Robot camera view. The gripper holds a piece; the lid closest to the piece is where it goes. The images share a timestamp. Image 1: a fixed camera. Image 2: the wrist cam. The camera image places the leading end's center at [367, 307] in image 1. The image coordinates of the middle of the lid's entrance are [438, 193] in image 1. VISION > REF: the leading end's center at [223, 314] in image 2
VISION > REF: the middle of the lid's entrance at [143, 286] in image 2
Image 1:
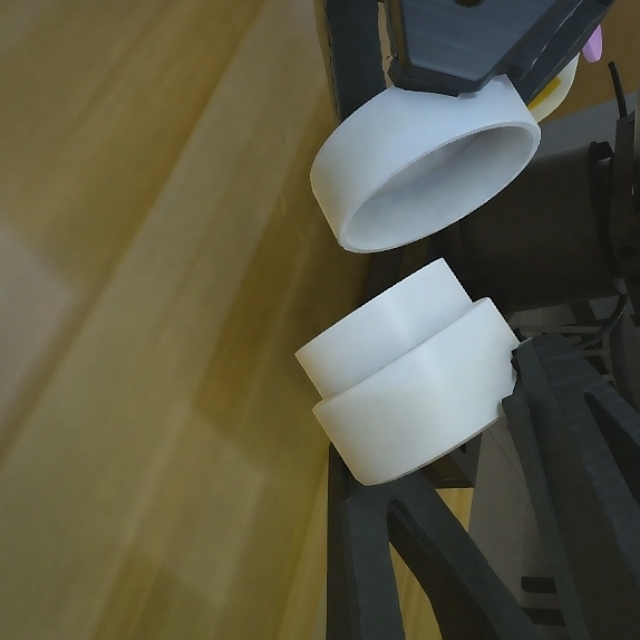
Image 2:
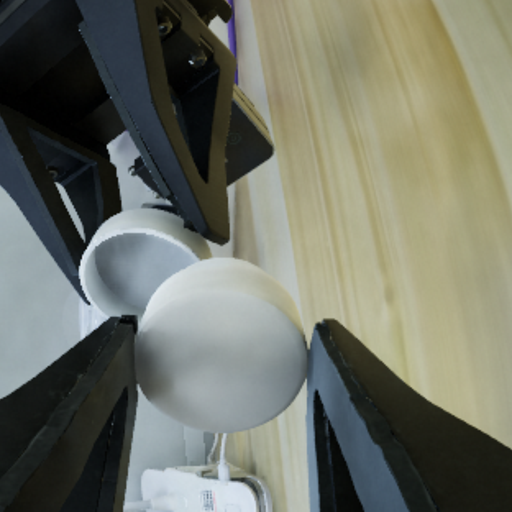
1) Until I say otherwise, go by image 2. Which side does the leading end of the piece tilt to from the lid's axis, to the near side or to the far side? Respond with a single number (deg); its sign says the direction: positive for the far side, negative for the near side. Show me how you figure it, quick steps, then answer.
If it were straight, the piece would be seen about 40° from end-on
It's seen about 26° from end-on
Its tail end leans 40 - 26 = 14° to the near side, so its leading end points to the far side
=> 14
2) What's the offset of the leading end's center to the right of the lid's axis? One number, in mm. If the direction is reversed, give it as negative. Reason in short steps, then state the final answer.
Leading end at [223, 314], lid at [143, 286]
Gap along the axis ≈ 8.1 mm
Pushed straight in, it lands at [225, 294]
Its miss has a component of 81.7 px right
Scale that way ≈ 4.07 px/mm
Offset = 81.7 / 4.07 = 20.1 mm
=> 20.1
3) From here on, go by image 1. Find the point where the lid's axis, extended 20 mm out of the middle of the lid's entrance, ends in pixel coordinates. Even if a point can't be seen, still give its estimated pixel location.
[502, 308]
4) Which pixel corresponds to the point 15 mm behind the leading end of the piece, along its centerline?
[418, 383]
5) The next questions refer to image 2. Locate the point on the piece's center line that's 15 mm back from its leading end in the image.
[221, 346]
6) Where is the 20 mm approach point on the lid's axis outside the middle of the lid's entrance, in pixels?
[125, 339]
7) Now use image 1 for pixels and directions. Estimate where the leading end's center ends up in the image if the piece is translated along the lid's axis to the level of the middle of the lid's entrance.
[346, 265]
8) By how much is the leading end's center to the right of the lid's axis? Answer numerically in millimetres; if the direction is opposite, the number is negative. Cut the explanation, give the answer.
-17.9
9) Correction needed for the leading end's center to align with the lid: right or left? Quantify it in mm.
17.9 mm right
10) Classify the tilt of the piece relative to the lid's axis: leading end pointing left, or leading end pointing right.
Left
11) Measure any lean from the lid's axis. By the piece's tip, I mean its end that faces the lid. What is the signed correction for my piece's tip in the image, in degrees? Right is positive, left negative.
6°
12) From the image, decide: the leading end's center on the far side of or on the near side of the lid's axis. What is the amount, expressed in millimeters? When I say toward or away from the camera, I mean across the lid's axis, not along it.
9.5 mm to the far side
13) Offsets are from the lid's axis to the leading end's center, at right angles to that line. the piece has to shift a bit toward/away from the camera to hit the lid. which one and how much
toward, 9.5 mm
